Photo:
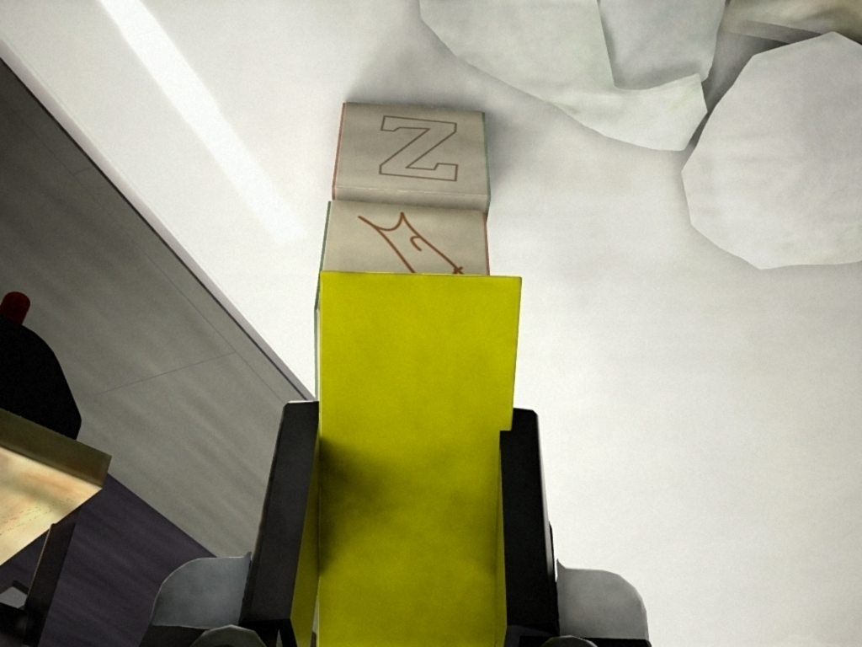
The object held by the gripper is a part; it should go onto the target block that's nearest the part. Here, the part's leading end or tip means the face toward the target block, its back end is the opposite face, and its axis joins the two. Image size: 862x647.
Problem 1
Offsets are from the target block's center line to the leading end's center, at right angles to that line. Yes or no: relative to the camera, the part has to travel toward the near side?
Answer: No
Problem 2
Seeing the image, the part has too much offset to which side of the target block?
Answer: The right
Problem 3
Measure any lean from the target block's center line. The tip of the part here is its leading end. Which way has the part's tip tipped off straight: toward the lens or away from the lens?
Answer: Away from the lens, by 10°.
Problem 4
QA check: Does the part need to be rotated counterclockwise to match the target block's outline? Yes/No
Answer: No
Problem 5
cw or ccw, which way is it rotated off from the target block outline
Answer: ccw
